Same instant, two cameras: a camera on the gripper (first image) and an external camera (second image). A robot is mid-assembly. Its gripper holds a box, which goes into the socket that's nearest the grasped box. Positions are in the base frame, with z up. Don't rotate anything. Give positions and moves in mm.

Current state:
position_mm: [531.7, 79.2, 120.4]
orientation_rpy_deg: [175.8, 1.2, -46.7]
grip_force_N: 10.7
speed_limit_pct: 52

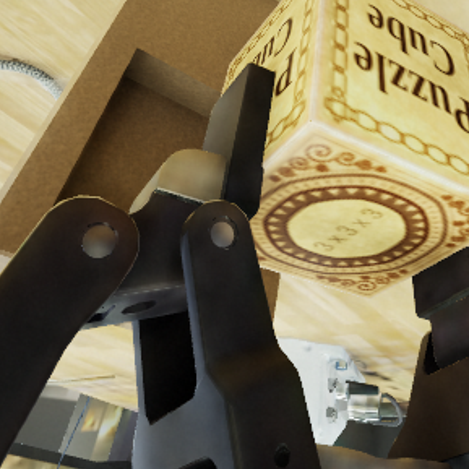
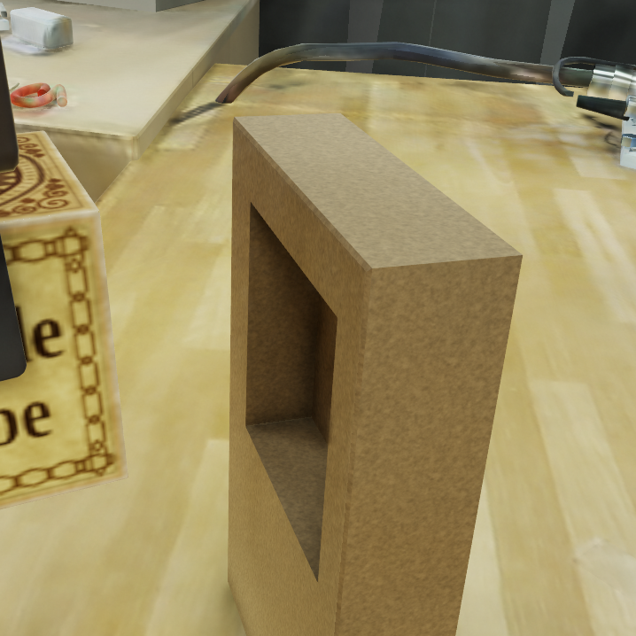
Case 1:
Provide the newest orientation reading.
[175.8, 1.2, -46.7]
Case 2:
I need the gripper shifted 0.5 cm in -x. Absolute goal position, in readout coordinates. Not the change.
[526.7, 79.2, 120.4]
